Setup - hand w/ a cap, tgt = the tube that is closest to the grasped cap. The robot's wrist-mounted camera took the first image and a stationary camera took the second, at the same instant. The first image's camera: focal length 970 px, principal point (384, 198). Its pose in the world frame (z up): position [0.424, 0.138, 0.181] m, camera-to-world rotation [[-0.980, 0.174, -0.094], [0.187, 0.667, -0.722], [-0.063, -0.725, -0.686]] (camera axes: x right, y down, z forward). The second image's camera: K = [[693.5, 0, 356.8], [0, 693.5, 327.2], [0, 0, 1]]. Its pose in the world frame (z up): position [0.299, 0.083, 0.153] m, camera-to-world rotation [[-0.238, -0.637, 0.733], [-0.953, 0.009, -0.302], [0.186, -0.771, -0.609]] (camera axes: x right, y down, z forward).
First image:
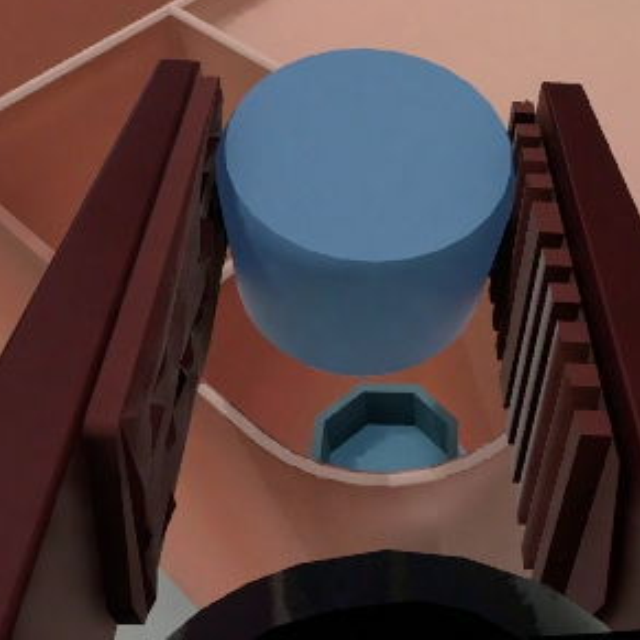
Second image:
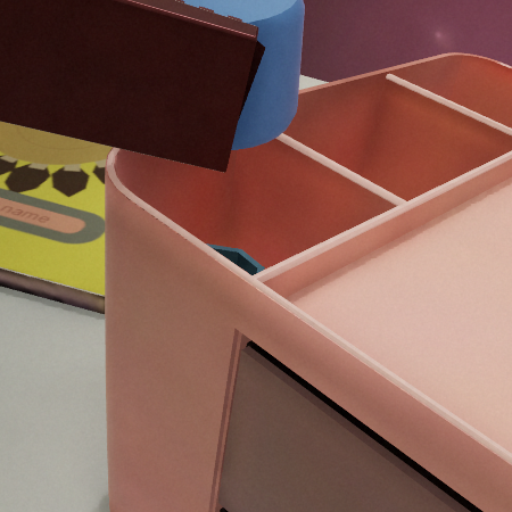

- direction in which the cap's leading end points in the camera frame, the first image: [-0.06, 0.64, 0.77]
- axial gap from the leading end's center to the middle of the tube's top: 33.3 mm
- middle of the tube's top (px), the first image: (384, 444)
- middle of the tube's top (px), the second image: (215, 270)
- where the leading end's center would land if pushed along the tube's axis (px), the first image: (379, 448)
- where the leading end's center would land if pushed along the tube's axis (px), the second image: (212, 269)
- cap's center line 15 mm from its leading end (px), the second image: (217, 28)

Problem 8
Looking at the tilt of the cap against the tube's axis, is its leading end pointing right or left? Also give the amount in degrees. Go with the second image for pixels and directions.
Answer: right, 7°
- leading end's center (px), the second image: (223, 113)
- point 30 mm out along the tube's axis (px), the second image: (225, 133)
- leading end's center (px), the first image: (359, 277)

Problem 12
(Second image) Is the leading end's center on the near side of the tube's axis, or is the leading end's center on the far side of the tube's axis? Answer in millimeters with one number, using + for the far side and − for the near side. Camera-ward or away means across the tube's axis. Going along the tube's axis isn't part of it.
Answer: 0.6

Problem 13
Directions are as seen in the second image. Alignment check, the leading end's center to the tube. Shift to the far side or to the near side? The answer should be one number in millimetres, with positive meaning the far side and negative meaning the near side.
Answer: -0.6

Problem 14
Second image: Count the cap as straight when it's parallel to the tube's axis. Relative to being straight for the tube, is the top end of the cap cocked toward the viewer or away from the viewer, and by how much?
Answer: Toward the viewer, 7°

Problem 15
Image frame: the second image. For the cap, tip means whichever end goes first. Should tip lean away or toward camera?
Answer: toward
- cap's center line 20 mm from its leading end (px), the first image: (368, 152)
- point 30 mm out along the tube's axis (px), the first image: (366, 293)
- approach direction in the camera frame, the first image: [0.06, 0.72, 0.69]
